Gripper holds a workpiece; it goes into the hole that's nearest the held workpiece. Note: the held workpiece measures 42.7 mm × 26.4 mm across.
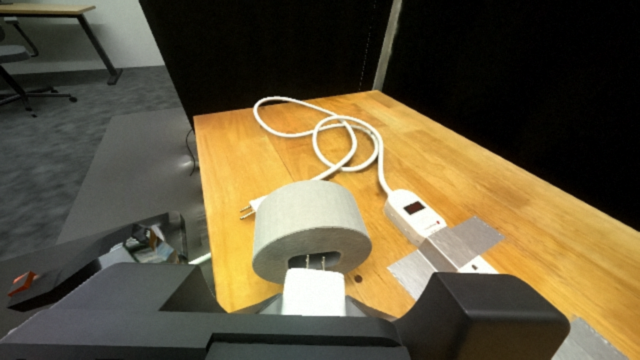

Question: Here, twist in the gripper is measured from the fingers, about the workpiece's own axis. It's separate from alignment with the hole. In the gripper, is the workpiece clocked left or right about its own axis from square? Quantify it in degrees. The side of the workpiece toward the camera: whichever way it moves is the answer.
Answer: 11° right
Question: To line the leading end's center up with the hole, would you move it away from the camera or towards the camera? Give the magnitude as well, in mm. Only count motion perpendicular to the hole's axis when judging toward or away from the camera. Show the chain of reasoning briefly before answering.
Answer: Leading end at x=315, y=256, hole at x=314, y=261
Gap along the axis ≈ 1.3 mm
Pushed straight in, it lands at x=315, y=254
Its miss has a component of 6.6 px towards the camera
Scale that way ≈ 0.55 px/mm
Offset = 6.6 / 0.55 = 12.0 mm
Final answer: 12.0 mm away
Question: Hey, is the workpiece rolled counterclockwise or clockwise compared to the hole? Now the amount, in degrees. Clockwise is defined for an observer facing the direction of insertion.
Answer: 8° clockwise
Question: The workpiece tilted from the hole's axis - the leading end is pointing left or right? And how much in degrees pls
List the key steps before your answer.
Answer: Leading end at x=315, y=256
30 mm back along its center line: x=313, y=297
If it were straight, that would be at x=321, y=296
The difference has a component of 8.0 px left
At about 1.43 px/mm, that's 8.0 / 1.43 = 5.6 mm
Its rear end leans asin(5.6 / 30) = 11° that way, so its leading end points right
Final answer: 11° right
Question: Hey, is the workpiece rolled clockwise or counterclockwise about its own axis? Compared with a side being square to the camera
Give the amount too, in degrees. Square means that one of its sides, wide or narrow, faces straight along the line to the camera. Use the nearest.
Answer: 11° clockwise
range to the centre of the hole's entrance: 18.6 cm
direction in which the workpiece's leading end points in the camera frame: [0.02, -0.70, 0.72]
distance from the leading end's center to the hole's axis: 12.1 mm
